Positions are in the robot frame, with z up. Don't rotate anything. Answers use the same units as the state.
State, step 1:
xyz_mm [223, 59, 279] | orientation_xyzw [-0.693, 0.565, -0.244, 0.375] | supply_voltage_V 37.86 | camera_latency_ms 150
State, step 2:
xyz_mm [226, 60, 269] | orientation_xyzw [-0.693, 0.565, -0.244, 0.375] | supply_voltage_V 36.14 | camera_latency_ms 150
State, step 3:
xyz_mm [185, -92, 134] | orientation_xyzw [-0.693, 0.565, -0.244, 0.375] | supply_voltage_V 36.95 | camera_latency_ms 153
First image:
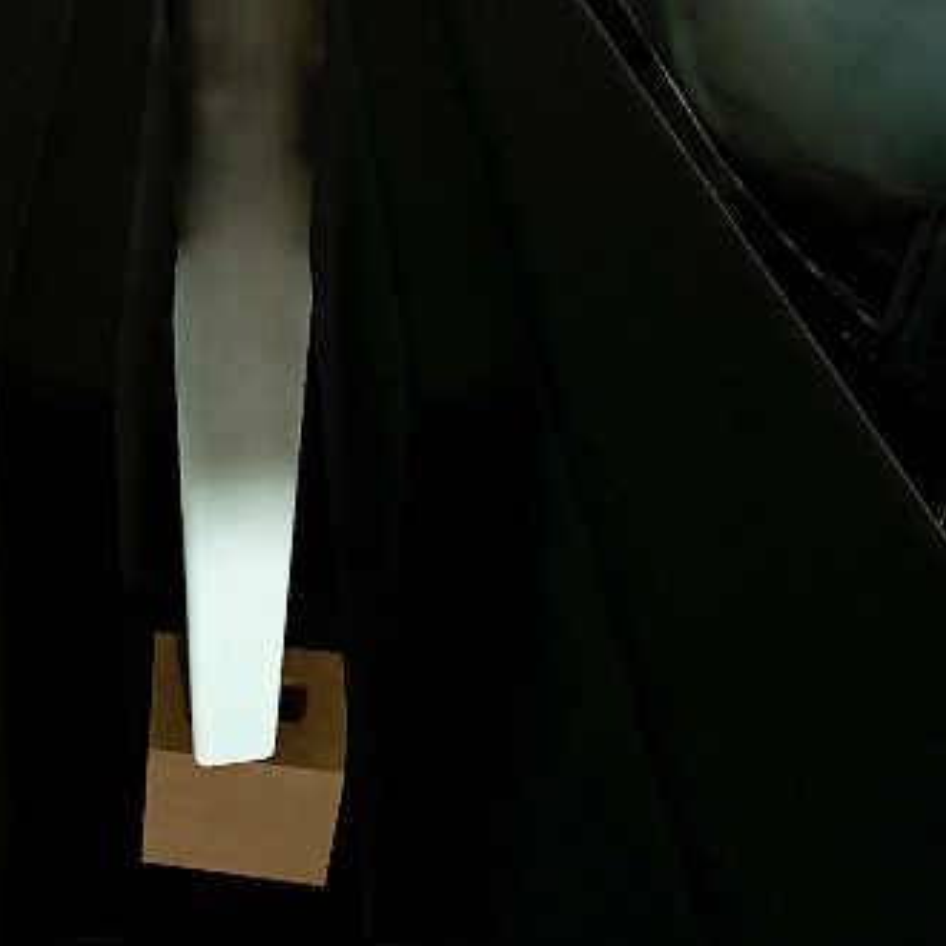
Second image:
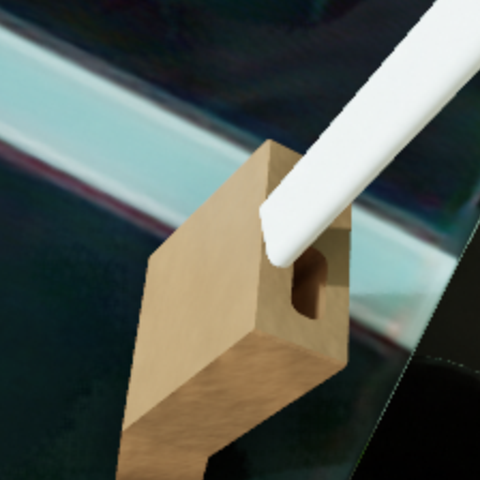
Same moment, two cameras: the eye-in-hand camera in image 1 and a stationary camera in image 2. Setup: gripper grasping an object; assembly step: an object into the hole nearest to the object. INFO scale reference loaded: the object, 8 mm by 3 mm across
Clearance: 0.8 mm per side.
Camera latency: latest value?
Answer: 153 ms
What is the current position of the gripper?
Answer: [185, -92, 134]
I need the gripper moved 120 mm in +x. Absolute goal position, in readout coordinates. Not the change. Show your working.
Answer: Now at [185, -92, 134]
Move by [120, 0, 0]
x: 185 + 120 = 305
y: -92 + 0 = -92
z: 134 + 0 = 134
=> [305, -92, 134]
